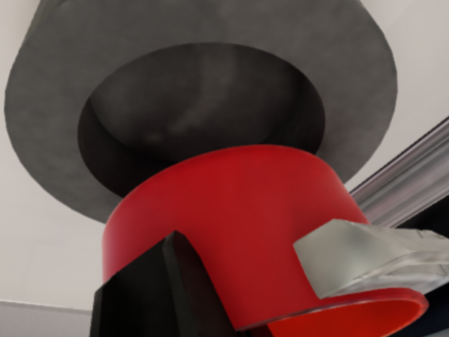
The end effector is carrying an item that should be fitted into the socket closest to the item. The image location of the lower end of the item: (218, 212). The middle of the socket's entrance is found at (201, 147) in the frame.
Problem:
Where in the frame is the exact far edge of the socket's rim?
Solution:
(209, 212)
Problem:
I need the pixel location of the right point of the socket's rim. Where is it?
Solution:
(324, 133)
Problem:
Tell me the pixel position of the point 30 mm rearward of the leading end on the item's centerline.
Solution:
(245, 299)
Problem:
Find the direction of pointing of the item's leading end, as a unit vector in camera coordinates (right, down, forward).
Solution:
[-0.21, -0.75, 0.62]
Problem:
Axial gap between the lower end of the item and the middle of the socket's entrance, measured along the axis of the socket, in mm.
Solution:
17.5 mm
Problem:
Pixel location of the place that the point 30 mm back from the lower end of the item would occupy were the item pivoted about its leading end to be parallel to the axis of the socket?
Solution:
(228, 299)
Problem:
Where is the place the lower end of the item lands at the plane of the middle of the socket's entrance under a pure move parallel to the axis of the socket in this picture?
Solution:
(213, 172)
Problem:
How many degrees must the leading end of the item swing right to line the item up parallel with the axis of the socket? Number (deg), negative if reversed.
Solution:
10
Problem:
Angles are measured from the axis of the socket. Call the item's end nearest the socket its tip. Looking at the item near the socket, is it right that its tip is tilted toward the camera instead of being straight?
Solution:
Yes
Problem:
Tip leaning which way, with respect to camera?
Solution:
Toward the camera.
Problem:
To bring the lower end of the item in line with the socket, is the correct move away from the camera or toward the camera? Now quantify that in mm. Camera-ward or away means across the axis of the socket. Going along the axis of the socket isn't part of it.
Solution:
Toward, 15.0 mm
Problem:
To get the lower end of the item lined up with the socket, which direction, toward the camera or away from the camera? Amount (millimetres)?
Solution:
Toward, 15.0 mm
